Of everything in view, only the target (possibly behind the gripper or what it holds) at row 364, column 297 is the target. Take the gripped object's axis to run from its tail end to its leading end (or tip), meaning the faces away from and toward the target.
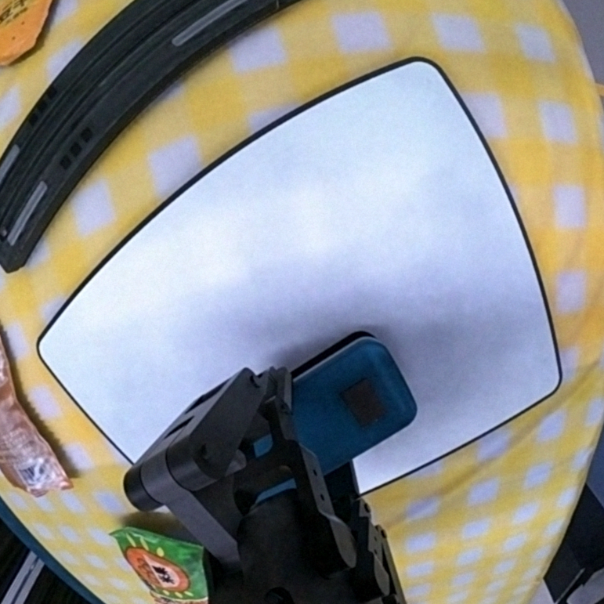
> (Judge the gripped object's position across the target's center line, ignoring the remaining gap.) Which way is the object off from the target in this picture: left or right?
right
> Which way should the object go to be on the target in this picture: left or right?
left
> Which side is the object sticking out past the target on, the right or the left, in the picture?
right
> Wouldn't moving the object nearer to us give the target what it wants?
Yes
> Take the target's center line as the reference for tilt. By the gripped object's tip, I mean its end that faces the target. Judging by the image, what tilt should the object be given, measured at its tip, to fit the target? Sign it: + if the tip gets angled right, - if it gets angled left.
7°
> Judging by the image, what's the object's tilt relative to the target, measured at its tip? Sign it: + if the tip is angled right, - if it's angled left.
-7°
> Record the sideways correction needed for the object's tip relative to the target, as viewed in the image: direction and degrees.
Right, 7°
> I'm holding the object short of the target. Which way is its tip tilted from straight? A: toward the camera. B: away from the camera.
B
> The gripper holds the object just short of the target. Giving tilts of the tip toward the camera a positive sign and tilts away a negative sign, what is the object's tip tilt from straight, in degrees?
-4°
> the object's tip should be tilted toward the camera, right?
yes
